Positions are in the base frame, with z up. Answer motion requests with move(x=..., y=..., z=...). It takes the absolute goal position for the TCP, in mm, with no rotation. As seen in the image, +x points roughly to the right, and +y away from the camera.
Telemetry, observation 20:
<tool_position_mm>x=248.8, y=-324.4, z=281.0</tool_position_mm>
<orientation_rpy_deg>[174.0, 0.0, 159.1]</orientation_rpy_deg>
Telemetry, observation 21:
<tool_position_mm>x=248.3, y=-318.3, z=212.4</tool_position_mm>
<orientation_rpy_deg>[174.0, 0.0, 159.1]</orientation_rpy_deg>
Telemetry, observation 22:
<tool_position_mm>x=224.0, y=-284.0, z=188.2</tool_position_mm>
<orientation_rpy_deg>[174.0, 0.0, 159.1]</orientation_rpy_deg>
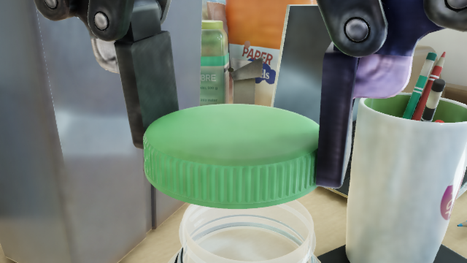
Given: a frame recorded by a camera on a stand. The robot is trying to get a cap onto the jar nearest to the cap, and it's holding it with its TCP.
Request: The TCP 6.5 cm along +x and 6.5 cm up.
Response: move(x=289.0, y=-284.0, z=253.2)
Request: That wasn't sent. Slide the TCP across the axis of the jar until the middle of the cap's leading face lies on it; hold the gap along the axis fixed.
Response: move(x=228.8, y=-282.4, z=188.2)
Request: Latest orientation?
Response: [174.0, 0.0, 159.1]
